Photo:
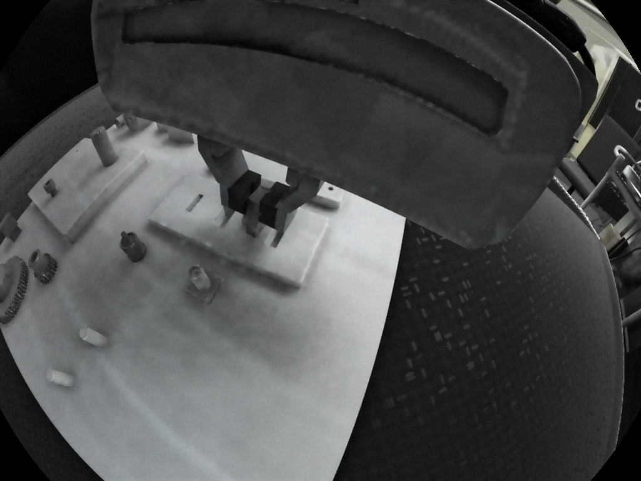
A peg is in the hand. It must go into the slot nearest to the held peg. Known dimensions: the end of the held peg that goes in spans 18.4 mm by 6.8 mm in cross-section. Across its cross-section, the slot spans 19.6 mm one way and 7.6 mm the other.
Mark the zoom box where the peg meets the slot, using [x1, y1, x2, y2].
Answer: [200, 190, 300, 290]
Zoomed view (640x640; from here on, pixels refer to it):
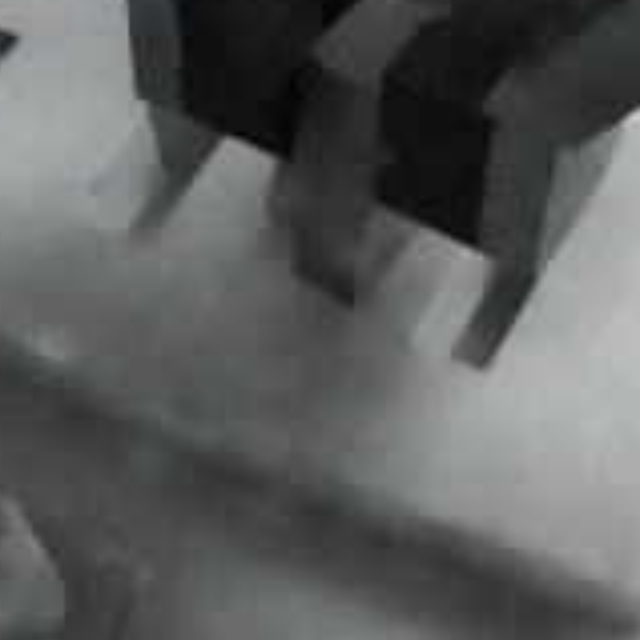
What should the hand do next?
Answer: Tilt the peg's top 6° to the left and 5° away from the viewer, pivoting on its bottom. Turn it 8° anticlockwise, as seen from its top. Move the peg 9.8 mm to the right and 6.3 mm toward the viewer. Then push it straight in.
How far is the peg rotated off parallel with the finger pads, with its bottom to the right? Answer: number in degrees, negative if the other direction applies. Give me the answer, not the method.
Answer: -1
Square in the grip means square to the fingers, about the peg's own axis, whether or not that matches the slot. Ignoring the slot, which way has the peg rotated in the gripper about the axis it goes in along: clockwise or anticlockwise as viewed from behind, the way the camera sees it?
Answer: clockwise
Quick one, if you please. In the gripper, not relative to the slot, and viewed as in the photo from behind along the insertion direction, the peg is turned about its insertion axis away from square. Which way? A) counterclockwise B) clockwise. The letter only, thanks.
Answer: B
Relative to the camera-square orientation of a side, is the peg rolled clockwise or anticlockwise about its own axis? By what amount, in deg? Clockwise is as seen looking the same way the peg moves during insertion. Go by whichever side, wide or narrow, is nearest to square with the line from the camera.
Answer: 35° clockwise
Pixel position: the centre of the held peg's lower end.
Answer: [382, 224]
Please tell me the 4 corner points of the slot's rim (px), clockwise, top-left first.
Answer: [503, 191], [574, 216], [484, 372], [409, 343]
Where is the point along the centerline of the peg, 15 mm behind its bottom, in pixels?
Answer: [384, 124]
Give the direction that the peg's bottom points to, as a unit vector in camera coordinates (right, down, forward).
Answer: [-0.21, 0.52, 0.83]
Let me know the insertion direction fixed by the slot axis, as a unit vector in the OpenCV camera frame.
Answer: [-0.10, 0.58, 0.81]
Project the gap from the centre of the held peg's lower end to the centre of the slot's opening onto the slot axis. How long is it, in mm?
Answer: 1.9 mm
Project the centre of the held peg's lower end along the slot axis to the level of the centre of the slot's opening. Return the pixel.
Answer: [384, 236]
